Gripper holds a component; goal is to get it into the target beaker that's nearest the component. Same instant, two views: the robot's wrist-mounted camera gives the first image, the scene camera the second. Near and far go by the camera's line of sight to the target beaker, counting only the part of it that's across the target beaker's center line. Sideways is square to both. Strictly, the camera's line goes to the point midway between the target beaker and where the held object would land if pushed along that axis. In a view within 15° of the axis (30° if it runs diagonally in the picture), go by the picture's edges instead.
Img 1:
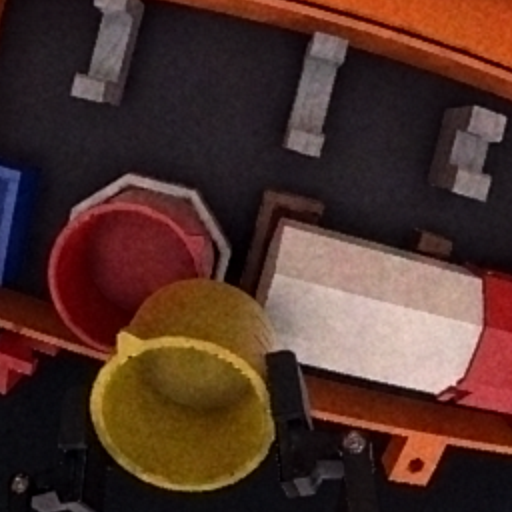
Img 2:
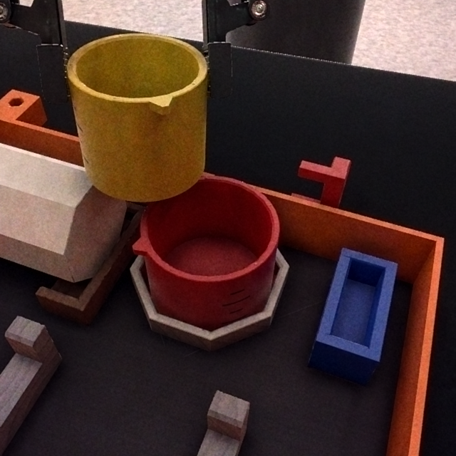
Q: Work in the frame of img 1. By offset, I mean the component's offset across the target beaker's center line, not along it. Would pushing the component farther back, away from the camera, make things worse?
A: Yes
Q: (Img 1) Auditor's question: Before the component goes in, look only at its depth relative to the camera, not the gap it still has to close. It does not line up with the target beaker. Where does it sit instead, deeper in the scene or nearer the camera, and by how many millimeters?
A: Deeper in the scene, 3 mm
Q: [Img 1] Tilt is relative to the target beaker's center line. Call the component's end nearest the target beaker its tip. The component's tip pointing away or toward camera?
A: toward
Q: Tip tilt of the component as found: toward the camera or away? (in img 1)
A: As found, the tip is tilted 4° toward the camera.
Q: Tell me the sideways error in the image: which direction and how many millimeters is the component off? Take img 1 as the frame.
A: Right, 33 mm
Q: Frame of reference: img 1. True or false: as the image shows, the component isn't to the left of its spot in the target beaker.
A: True
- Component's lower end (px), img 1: (202, 347)
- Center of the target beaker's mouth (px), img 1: (123, 282)
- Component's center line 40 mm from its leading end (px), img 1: (182, 414)
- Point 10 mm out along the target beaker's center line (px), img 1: (116, 290)
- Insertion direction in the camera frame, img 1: [0.12, -0.15, 0.98]
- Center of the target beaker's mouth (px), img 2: (210, 223)
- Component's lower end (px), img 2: (145, 162)
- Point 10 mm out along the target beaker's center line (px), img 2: (210, 206)
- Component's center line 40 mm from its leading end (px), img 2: (138, 72)
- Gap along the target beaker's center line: 14 mm
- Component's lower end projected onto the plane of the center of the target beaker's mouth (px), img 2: (149, 186)
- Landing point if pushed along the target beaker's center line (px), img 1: (205, 333)
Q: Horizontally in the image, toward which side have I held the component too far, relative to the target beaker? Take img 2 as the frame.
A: The left.
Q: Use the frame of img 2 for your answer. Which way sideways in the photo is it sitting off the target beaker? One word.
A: left
